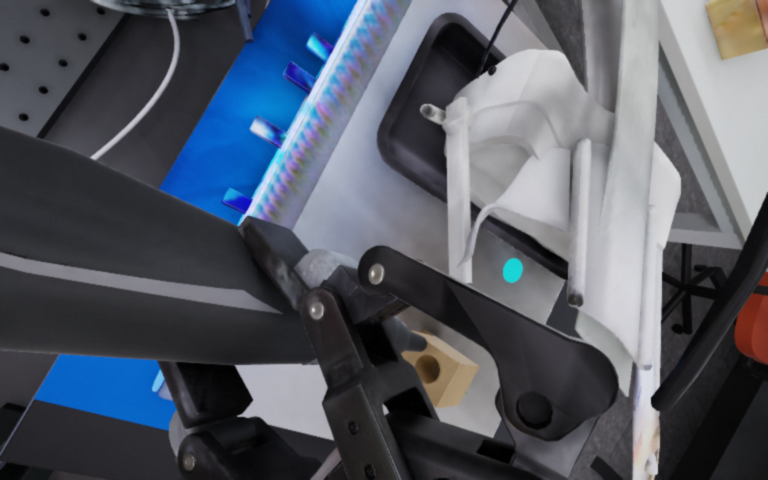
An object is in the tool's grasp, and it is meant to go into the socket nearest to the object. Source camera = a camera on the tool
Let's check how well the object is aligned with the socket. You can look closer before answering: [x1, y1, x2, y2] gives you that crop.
[360, 270, 480, 390]
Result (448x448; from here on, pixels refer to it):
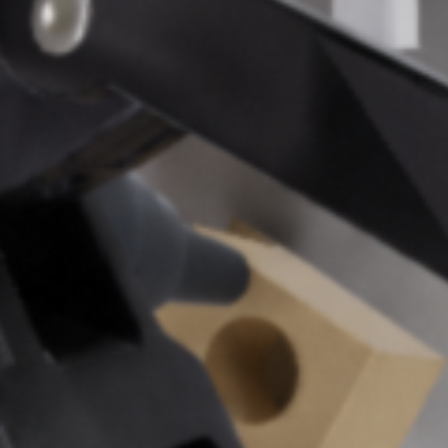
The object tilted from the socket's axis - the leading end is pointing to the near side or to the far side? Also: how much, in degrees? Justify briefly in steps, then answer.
If it were straight, the object would be seen about 25° from end-on
It's seen about 29° from end-on
Its back end leans 29 - 25 = 4° to the far side, so its leading end points to the near side
Answer: 4° to the near side
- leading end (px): [224, 275]
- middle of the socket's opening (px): [250, 370]
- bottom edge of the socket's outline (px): [245, 424]
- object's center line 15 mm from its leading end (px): [179, 264]
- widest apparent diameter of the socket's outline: 109 px
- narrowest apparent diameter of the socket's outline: 94 px
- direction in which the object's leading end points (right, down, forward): [0.56, 0.34, 0.76]
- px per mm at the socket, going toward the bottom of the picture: 5.9
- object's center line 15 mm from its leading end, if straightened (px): [185, 267]
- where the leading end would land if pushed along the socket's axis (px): [260, 283]
